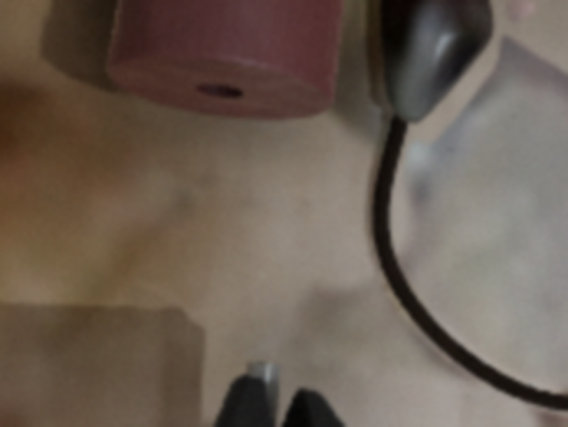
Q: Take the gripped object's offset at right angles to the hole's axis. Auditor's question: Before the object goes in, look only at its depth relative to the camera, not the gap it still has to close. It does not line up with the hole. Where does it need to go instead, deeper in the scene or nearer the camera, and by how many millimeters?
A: Nearer the camera, 7.2 mm

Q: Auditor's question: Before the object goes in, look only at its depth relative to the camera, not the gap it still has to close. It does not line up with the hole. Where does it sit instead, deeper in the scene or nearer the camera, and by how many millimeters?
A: Deeper in the scene, 7.2 mm

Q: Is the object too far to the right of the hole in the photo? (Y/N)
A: Y

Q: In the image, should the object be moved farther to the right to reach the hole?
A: No

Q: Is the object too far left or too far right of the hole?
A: right
